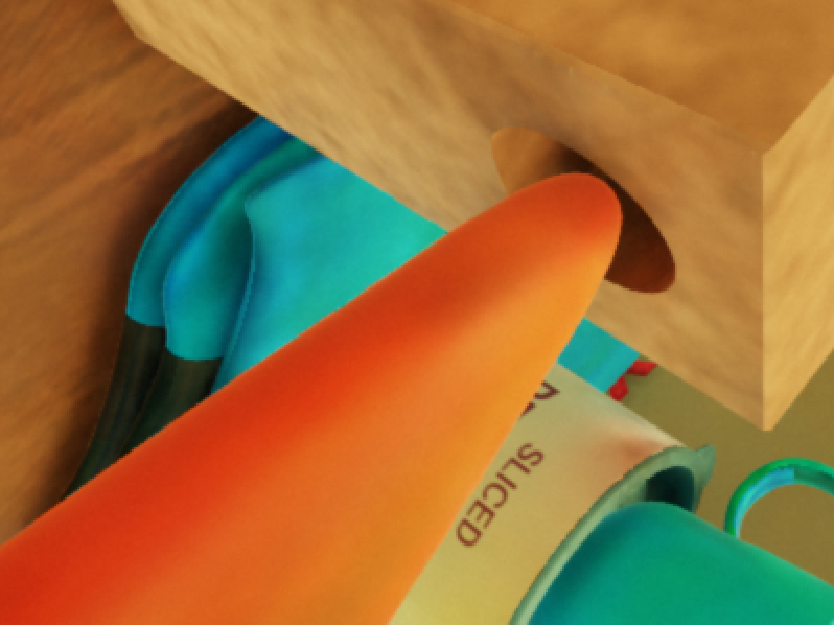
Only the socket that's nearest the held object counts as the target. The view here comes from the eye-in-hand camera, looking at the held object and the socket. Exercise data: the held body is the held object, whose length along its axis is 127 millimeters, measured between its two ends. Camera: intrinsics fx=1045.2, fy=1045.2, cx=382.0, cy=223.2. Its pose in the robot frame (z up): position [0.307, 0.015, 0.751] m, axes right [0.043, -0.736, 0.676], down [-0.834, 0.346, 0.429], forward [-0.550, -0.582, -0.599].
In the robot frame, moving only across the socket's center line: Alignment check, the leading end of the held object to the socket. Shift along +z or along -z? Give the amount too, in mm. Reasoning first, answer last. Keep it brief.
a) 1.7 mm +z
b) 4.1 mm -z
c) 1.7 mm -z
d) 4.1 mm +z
Move right ≈ -0.3 mm, along [-0.45, -0.24, 0.86]
Move farther from the camera ≈ 7.5 mm, along [-0.76, -0.41, -0.51]
z: -0.3 × 0.86 + 7.5 × -0.51 = -4.1 mm
=> b

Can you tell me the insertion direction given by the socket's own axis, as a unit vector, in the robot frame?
[0.47, -0.88, 0.00]

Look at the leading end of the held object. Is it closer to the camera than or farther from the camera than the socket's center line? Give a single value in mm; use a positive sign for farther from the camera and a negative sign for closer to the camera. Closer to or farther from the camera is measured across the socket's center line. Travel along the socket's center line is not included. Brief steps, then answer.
Leading end at (605, 187), socket at (577, 212)
Gap along the axis ≈ 0.0 mm
Pushed straight in, it lands at (606, 187)
Its miss has a component of 37.7 px closer to the camera
Scale that way ≈ 5.04 px/mm
Offset = 37.7 / 5.04 = 7.5 mm
=> -7.5

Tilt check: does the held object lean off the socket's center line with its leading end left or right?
right

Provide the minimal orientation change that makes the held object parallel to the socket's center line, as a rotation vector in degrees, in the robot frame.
[2, 1, 1]

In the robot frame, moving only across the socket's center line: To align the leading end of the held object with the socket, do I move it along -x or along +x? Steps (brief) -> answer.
Move right ≈ -0.3 mm, along [-0.45, -0.24, 0.86]
Move farther from the camera ≈ 7.5 mm, along [-0.76, -0.41, -0.51]
x: -0.3 × -0.45 + 7.5 × -0.76 = -5.6 mm
=> -x

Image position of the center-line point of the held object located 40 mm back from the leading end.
(211, 584)

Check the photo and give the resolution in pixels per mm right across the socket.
12.2

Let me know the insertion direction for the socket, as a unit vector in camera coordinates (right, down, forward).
[0.67, -0.70, 0.25]

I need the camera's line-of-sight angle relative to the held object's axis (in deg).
66°

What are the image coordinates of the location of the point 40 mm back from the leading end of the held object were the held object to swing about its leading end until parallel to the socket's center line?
(232, 606)

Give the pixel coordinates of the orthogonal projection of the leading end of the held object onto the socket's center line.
(577, 213)
